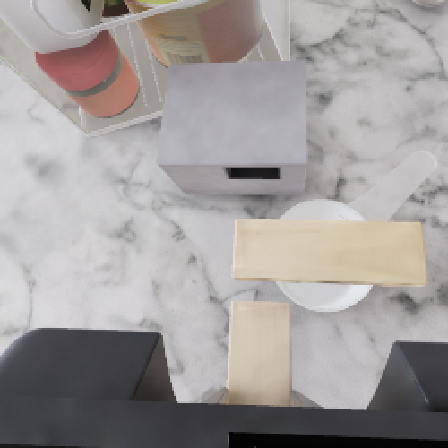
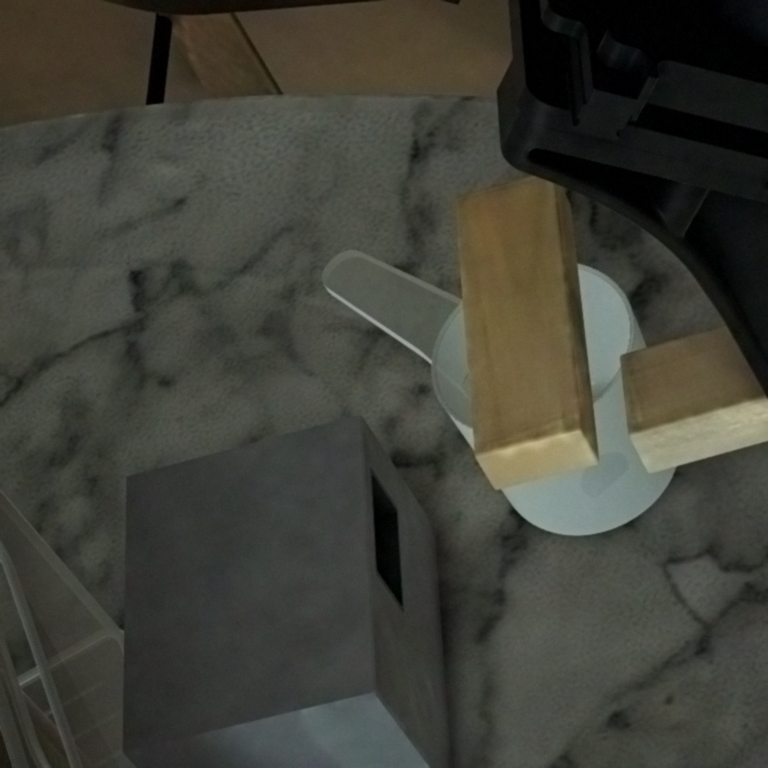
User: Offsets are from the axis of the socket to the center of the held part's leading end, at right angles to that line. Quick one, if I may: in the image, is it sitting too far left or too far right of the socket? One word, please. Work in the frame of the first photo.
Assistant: right
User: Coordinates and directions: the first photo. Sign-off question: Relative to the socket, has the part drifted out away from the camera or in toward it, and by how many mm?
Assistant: In toward the camera, 13.8 mm
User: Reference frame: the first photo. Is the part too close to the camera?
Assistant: Yes.
